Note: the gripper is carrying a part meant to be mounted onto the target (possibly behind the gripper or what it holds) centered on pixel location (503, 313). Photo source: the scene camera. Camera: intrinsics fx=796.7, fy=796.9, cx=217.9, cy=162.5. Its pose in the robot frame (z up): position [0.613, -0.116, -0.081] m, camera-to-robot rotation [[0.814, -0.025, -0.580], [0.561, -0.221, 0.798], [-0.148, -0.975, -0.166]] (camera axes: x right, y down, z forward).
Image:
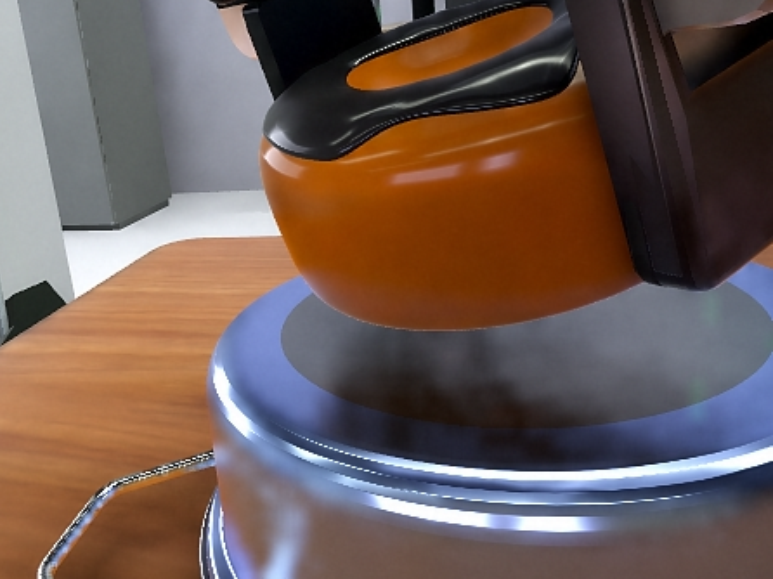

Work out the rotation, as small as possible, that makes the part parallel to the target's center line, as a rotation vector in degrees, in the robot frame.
[-13, 7, 0]

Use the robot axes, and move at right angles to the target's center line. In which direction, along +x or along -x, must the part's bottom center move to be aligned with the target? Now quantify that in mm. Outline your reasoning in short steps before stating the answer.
Move right ≈ -1.1 mm, along [0.96, 0.29, 0.00]
Move farther from the camera ≈ 0.9 mm, along [-0.29, 0.96, 0.00]
x: -1.1 × 0.96 + 0.9 × -0.29 = -1.3 mm
=> -x, 1.3 mm

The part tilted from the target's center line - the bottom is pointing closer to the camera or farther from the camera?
Farther

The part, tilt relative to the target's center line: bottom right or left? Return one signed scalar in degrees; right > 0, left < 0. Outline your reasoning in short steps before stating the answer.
Bottom at (502, 217)
20 mm back along its center line: (462, 88)
If it were straight, that would be at (489, 77)
The difference has a component of 28.3 px left
At about 7.72 px/mm, that's 28.3 / 7.72 = 3.7 mm
Its back end leans asin(3.7 / 20) = 11° that way, so its bottom points right
=> 11

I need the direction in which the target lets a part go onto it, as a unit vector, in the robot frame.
[0.00, 0.00, -1.00]

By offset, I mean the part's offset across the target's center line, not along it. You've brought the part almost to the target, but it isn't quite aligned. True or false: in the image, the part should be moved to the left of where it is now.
True

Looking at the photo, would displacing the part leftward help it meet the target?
Yes
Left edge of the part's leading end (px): (311, 259)
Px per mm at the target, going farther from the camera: 2.6
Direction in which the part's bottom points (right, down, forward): [0.37, 0.89, 0.27]
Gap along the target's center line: 14.8 mm
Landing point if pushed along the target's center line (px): (511, 315)
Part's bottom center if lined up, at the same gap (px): (494, 216)
